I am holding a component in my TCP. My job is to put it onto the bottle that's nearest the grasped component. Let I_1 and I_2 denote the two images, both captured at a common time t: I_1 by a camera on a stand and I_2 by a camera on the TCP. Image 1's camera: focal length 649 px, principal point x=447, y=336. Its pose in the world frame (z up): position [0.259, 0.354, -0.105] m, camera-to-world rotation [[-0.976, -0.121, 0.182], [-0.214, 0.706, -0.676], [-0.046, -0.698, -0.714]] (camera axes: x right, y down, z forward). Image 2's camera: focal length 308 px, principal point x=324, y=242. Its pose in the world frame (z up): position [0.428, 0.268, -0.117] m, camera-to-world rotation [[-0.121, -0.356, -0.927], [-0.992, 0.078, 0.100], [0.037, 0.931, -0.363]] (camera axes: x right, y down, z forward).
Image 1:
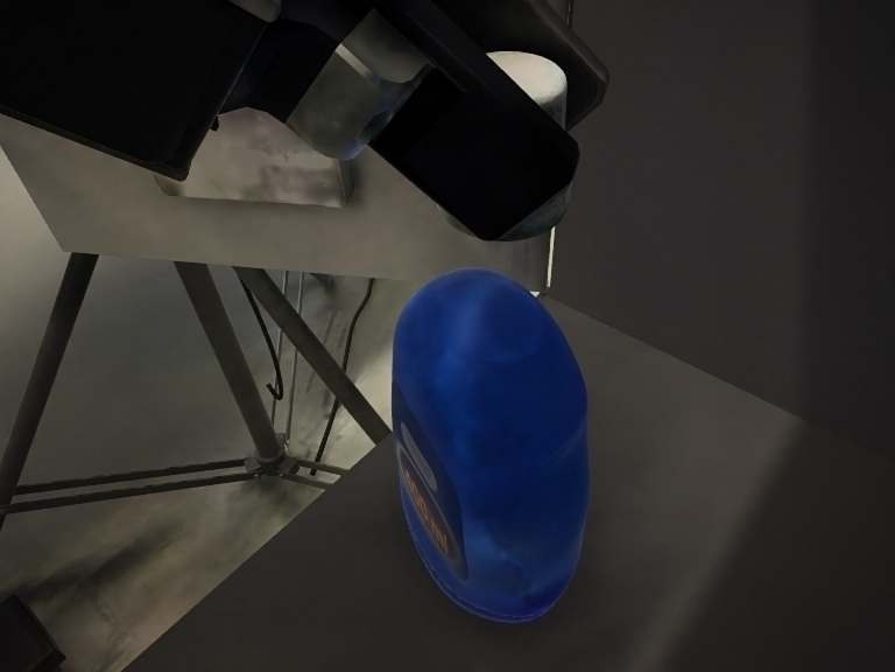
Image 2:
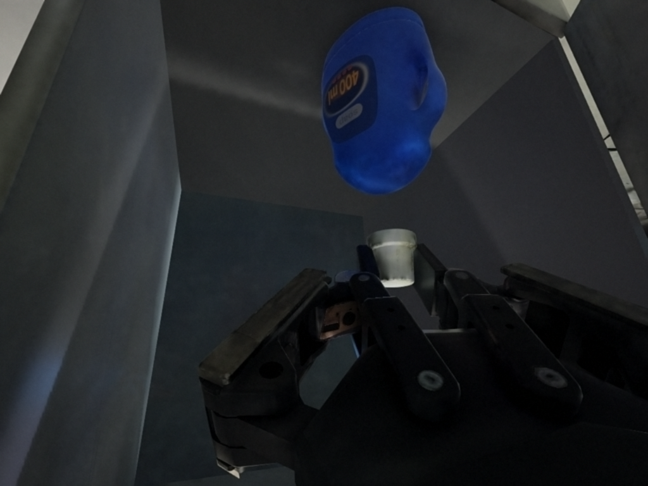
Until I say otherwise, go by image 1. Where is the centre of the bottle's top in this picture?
x=479, y=295

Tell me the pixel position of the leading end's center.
x=502, y=200

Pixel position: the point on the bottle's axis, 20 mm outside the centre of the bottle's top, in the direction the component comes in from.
x=478, y=222

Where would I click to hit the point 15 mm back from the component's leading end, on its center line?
x=505, y=130

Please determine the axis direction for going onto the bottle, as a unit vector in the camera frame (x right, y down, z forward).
[0.05, 0.70, 0.71]

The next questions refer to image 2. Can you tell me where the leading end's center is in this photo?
x=390, y=237

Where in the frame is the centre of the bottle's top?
x=388, y=187

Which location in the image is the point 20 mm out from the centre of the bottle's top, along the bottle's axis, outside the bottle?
x=393, y=220

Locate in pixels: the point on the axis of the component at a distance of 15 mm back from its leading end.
x=392, y=264

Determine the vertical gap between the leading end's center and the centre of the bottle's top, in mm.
27.0

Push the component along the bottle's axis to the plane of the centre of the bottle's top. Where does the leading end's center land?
x=385, y=192

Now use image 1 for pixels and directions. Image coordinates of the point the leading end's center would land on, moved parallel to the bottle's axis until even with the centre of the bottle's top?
x=500, y=303

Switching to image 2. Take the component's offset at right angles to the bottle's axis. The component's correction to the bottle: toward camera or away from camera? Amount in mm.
Toward camera, 4.8 mm.

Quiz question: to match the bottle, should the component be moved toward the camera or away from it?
Toward it

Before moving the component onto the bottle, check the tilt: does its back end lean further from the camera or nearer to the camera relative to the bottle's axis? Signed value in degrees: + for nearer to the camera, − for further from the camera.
-1

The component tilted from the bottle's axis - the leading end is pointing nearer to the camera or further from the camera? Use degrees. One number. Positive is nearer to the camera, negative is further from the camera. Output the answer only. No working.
1

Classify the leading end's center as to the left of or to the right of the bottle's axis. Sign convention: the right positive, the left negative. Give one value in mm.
-2.3

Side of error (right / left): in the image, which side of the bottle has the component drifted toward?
Left

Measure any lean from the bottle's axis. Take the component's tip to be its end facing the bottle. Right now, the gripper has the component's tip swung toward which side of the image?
Right

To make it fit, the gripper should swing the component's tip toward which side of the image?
Left
